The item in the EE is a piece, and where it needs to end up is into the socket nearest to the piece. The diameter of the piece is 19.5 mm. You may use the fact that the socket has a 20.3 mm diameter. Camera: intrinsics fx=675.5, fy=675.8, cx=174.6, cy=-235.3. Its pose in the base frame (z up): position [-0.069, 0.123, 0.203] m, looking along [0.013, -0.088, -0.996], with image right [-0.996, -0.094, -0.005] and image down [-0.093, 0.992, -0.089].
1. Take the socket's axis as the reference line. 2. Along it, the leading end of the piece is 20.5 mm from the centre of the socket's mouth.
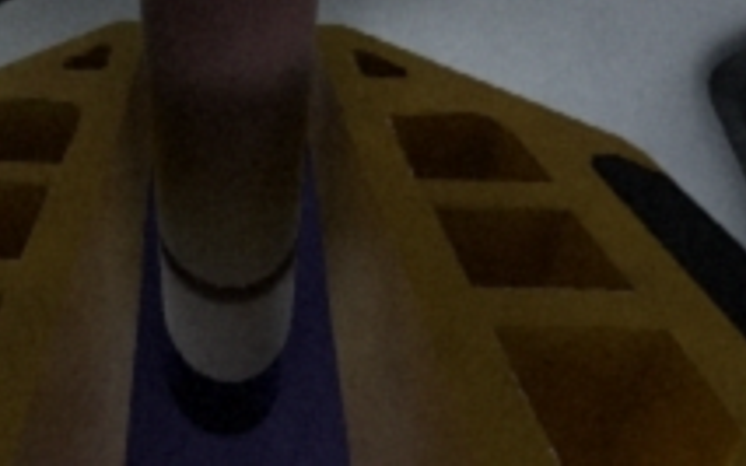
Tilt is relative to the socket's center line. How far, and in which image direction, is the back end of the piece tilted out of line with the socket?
4° to the left
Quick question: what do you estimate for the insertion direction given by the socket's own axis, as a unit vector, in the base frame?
[-0.03, 0.85, -0.52]
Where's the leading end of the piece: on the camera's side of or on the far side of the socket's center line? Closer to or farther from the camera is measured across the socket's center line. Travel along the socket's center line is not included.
Camera's side
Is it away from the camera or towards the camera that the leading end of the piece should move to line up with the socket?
Away
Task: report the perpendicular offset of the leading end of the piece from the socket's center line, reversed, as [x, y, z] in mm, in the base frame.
[-0.9, -1.0, -1.7]
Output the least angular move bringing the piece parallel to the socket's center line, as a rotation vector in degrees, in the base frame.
[1, -2, -4]
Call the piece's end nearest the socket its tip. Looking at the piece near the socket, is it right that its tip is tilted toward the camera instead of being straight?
No
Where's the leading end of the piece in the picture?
(227, 304)
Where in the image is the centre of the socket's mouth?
(221, 356)
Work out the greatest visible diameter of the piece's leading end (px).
149 px
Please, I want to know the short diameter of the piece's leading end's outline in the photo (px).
126 px
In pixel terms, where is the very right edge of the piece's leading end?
(291, 321)
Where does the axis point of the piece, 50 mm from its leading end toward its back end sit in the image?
(227, 87)
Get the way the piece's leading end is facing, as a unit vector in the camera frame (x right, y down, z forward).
[0.03, 0.89, 0.46]
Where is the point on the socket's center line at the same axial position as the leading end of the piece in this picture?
(232, 290)
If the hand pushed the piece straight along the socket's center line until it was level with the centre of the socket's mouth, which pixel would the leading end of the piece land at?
(216, 370)
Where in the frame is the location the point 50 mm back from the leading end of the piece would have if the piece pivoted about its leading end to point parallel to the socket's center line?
(261, 80)
